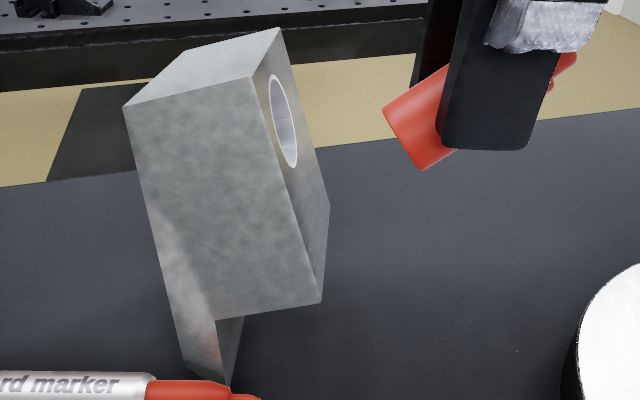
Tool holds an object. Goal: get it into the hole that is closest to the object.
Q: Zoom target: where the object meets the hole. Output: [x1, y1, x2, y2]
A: [210, 20, 540, 350]
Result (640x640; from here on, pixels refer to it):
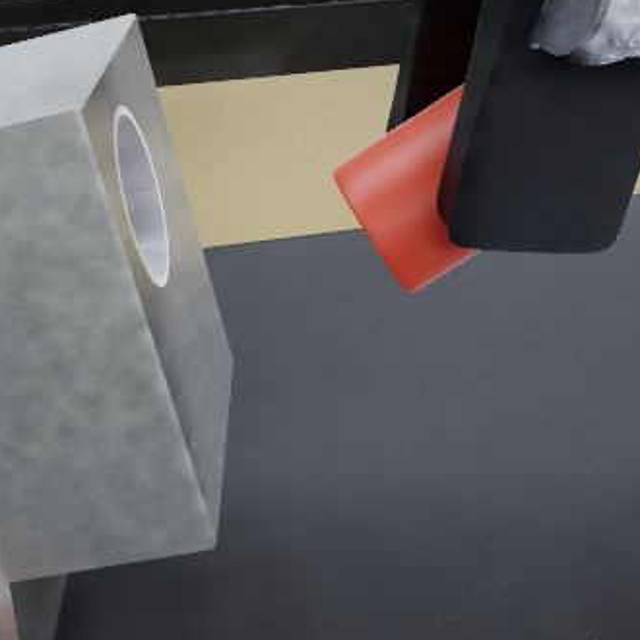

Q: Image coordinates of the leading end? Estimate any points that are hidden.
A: (370, 232)

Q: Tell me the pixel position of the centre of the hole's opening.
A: (143, 197)

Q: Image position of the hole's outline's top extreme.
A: (124, 114)

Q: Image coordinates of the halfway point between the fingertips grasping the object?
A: (487, 194)

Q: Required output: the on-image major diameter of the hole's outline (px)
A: 167 px

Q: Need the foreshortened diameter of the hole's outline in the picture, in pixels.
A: 34 px

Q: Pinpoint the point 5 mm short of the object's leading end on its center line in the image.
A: (403, 211)

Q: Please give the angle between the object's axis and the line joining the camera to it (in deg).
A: 87.0°

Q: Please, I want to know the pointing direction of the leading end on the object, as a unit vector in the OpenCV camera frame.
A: [-0.82, 0.52, 0.23]

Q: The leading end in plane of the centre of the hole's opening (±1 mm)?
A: no

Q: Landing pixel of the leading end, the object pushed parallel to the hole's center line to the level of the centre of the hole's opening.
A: (150, 279)

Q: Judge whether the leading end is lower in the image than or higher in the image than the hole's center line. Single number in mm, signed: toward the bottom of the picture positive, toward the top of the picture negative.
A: +11.2

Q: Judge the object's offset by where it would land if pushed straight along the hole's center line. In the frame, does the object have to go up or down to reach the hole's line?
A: It has to go up in the frame.

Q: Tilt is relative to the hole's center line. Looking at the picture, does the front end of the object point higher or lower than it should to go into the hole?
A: lower

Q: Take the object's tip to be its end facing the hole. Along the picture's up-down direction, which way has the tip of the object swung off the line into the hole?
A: Downward

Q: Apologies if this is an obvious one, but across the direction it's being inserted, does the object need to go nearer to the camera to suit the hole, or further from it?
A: further

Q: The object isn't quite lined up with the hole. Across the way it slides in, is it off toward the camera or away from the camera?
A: toward

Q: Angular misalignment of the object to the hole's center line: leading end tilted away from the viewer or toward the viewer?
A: away

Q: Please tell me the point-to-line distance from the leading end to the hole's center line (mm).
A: 13.2 mm
